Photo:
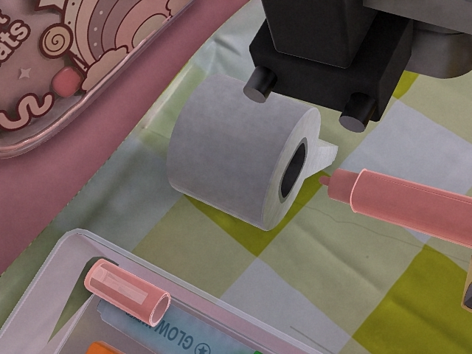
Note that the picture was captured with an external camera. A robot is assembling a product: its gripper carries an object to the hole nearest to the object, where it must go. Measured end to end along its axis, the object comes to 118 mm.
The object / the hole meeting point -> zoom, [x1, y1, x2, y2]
[242, 70, 472, 300]
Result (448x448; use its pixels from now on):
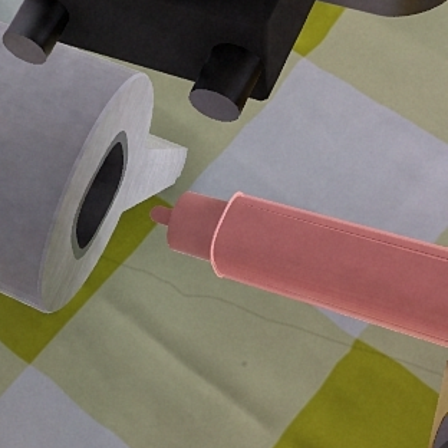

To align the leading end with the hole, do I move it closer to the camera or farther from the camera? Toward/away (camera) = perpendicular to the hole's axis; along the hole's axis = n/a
Closer

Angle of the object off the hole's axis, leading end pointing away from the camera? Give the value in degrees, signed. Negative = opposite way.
+14

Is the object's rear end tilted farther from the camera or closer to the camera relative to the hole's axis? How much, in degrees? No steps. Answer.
14° closer

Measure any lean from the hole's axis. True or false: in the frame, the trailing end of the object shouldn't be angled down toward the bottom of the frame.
False
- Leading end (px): (151, 212)
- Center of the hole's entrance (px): (100, 196)
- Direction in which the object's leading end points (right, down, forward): [-0.80, -0.25, 0.55]
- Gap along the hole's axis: 9.0 mm
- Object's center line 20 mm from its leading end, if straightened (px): (252, 253)
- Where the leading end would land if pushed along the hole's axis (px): (107, 194)
